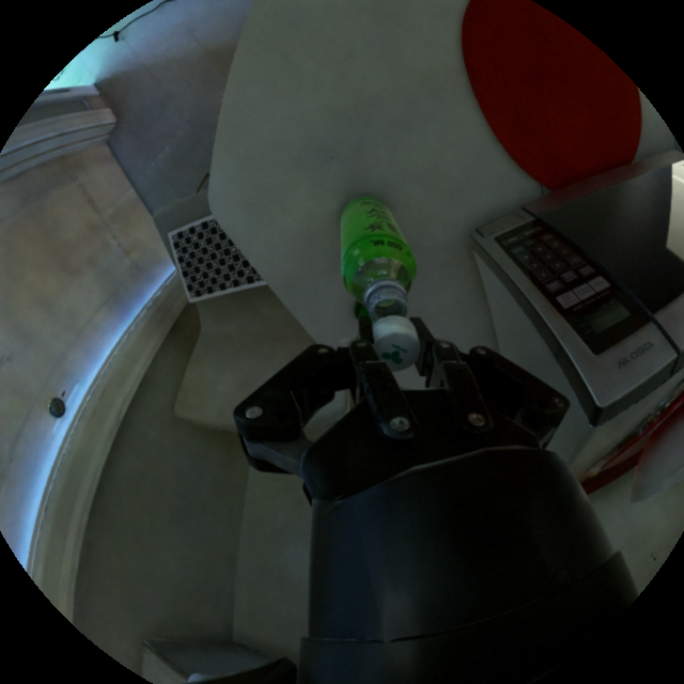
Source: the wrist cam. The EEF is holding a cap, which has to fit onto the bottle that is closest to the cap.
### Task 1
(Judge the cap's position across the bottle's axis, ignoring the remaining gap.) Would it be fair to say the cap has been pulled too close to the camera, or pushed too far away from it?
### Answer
pulled
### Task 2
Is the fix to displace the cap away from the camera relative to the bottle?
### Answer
Yes
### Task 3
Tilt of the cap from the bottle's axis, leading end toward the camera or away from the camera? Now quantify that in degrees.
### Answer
Away, 6.4°
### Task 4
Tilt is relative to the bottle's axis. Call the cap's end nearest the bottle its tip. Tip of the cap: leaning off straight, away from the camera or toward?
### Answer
Away
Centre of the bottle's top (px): (389, 313)
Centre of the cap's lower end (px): (391, 335)
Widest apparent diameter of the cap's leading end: 49 px
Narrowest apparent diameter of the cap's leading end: 39 px
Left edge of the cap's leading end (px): (367, 340)
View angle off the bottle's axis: 39.1°
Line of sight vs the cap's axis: 37.4°
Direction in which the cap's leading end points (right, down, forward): [0.01, -0.61, 0.79]
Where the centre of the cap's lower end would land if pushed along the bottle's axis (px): (386, 309)
